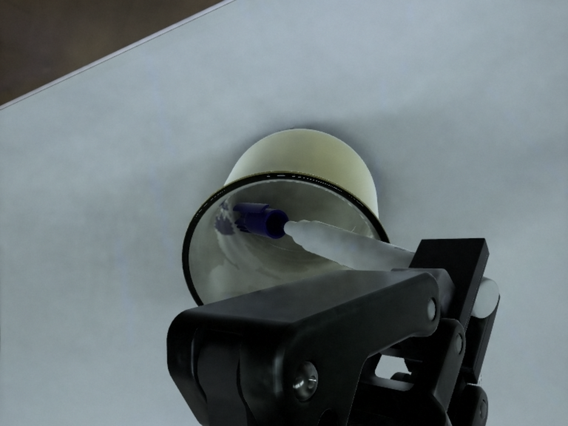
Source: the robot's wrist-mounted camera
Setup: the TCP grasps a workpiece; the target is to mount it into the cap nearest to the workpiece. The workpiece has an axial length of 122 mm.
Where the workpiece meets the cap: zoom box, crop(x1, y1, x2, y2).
crop(230, 180, 330, 280)
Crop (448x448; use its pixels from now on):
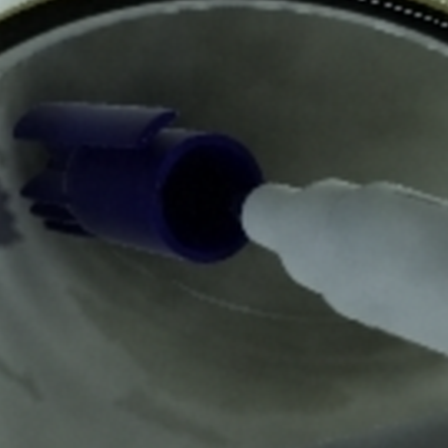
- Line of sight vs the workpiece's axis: 33°
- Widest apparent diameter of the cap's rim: 109 px
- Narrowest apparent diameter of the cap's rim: 95 px
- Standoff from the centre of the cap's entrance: 5.4 mm
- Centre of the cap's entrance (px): (210, 198)
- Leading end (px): (234, 201)
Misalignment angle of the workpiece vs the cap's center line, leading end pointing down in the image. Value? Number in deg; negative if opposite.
-6
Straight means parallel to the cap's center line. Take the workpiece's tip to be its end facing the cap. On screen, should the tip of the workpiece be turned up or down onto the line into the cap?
down
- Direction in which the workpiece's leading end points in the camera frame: [-0.52, -0.17, 0.84]
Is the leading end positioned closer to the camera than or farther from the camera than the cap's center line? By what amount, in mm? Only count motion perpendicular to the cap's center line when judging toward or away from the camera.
0.2 mm farther
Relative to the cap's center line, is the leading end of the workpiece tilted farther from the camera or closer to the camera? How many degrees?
2° closer
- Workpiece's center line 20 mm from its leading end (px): (328, 235)
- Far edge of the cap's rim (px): (256, 206)
